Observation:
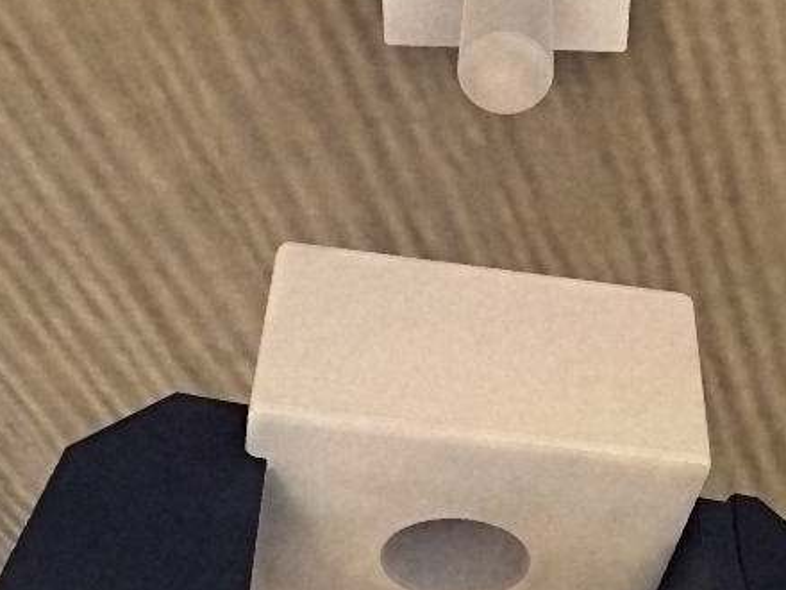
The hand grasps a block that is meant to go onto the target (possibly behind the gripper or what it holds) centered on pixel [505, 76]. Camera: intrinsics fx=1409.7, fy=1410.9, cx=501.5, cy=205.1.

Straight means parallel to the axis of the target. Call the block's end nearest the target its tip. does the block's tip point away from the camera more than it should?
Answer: no
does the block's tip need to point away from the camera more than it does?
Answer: yes
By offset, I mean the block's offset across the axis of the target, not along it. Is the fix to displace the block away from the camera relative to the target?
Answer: No
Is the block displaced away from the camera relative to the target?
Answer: Yes
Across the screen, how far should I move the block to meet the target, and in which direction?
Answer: 2 mm to the right
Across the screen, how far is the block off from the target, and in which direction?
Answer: 2 mm to the left
